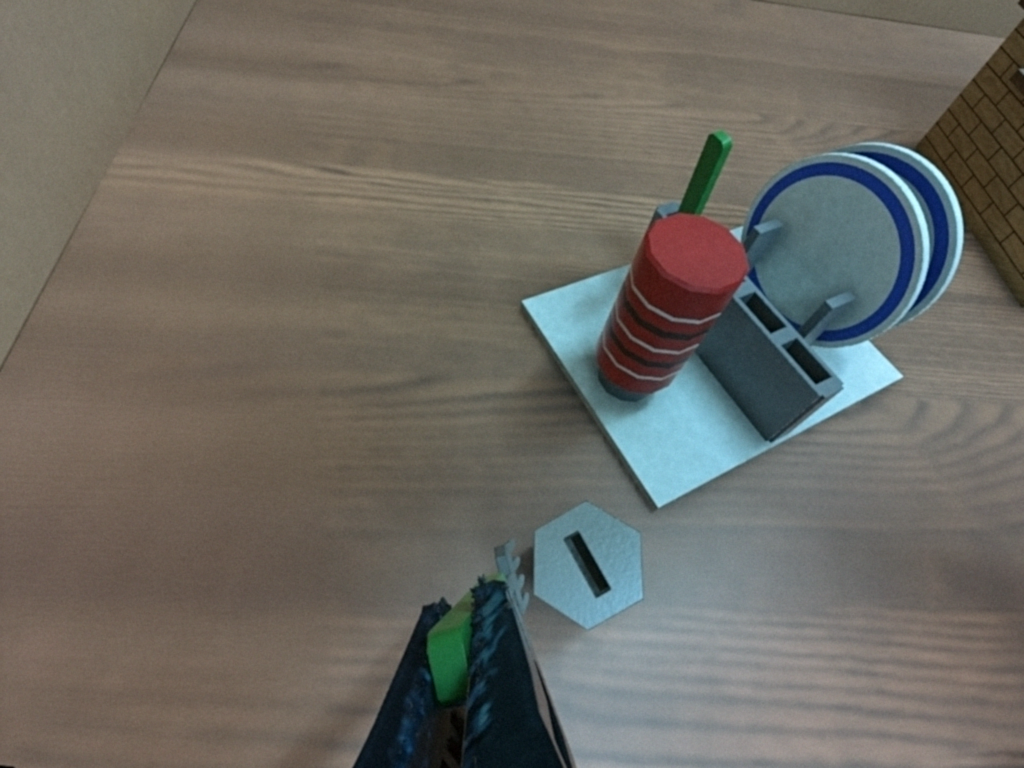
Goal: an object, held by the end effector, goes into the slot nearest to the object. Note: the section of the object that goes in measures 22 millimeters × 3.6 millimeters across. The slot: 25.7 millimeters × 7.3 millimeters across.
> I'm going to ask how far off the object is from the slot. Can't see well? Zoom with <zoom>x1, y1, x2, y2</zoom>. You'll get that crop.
<zoom>430, 450, 660, 680</zoom>
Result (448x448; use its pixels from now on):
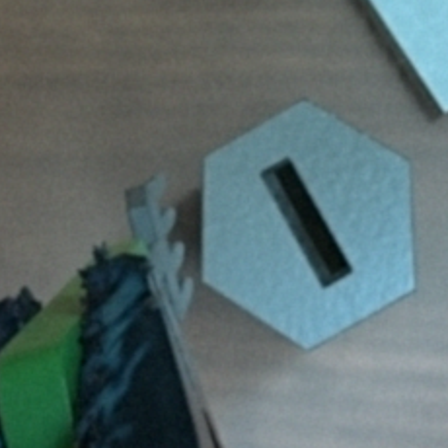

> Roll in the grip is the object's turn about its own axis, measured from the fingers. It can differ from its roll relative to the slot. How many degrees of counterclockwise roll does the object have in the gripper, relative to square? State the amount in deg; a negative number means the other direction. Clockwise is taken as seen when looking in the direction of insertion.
-0.6

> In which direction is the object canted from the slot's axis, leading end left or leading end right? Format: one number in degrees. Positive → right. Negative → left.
-6.0

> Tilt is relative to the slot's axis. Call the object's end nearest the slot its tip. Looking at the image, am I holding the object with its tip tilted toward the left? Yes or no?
Yes

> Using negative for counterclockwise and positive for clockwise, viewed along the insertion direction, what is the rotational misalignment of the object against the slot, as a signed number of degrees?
+15.1°

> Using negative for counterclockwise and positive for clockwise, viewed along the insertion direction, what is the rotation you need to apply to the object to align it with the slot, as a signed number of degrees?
-15.1°

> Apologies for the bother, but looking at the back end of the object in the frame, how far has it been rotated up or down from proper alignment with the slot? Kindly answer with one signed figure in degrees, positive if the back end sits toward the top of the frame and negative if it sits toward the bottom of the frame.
-4.2°

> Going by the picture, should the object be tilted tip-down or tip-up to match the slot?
tip-down
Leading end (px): (169, 230)
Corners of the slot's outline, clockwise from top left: (258, 173), (288, 155), (354, 272), (323, 290)
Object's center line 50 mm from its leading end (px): (136, 282)
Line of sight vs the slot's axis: 5.6°
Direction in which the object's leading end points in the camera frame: [0.10, 0.18, 0.98]
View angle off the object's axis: 9.4°
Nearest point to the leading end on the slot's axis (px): (292, 230)
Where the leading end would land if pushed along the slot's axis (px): (196, 221)
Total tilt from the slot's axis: 7.3°
